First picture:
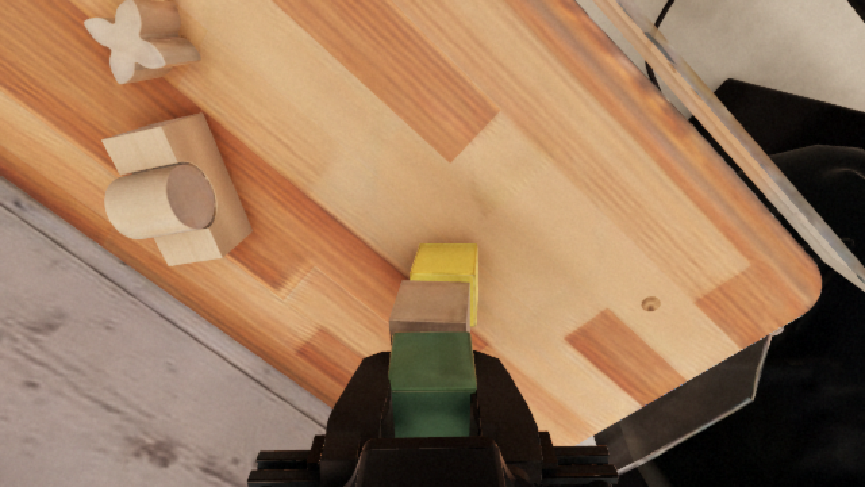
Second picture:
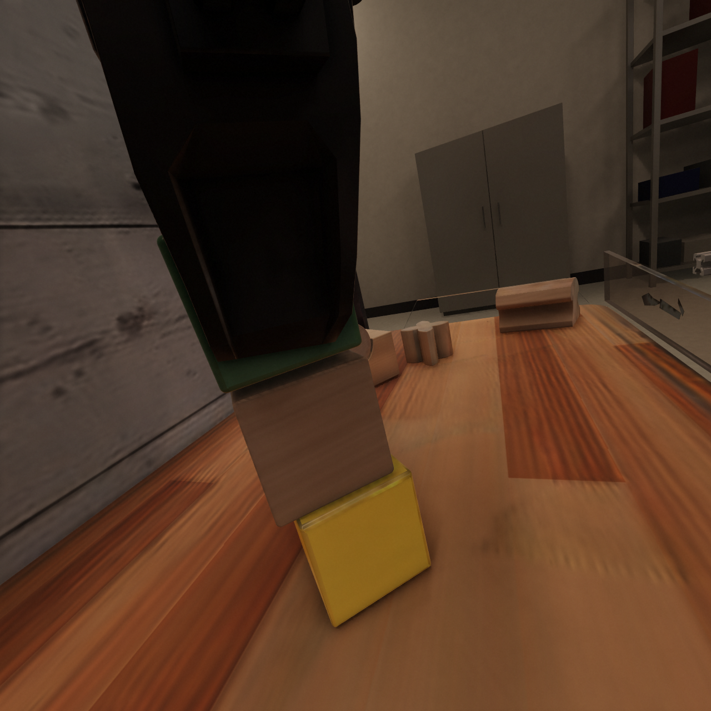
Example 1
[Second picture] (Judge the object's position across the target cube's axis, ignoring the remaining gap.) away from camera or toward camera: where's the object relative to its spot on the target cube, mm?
toward camera, 2.0 mm
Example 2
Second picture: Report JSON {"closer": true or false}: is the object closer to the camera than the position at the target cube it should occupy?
{"closer": true}
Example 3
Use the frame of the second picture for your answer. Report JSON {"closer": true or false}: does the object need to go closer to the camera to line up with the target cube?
{"closer": false}
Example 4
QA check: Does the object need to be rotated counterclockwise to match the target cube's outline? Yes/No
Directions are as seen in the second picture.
Yes
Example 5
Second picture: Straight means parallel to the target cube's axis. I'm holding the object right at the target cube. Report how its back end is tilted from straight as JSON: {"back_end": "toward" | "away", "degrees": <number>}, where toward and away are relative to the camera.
{"back_end": "toward", "degrees": 7}
